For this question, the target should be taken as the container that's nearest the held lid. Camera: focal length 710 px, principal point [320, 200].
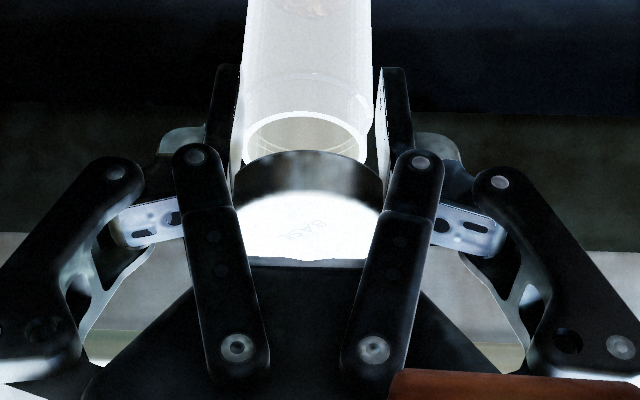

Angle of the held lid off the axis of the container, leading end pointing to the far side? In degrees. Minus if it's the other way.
-2

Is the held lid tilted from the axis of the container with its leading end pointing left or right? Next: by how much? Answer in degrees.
0°

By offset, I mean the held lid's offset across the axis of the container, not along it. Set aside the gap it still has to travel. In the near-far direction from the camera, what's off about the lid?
It's too near the camera.

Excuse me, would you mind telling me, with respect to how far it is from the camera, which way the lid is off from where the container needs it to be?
Too near the camera

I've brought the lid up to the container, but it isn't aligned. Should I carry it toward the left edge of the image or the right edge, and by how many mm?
The left edge, 1.8 mm

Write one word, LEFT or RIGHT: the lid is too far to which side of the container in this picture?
RIGHT
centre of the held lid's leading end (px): [307, 193]
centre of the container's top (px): [303, 152]
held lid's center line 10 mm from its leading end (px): [306, 224]
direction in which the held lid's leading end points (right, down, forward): [0.02, -0.86, 0.52]
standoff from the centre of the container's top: 1.79 cm
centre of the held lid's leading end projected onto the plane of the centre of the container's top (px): [310, 143]
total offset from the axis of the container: 0.50 cm
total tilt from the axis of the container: 2°
